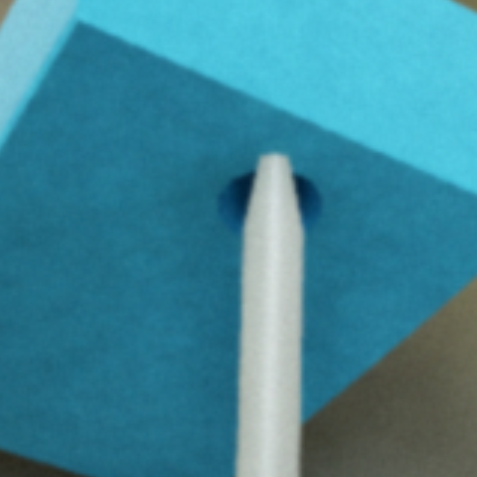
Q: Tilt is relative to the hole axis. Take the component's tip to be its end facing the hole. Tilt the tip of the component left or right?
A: Left
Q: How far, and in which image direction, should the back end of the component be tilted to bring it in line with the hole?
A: 2° to the right
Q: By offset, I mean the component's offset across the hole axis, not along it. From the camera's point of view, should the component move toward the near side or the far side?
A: Toward the far side.
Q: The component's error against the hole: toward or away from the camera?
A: Toward
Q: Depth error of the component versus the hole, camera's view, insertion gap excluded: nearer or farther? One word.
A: nearer
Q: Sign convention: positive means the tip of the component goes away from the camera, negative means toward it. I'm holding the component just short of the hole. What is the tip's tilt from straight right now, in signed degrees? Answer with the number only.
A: -26
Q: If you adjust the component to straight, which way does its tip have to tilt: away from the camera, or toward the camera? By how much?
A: Away from the camera, 26 degrees
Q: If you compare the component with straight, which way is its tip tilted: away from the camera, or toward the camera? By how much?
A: Toward the camera, 26 degrees
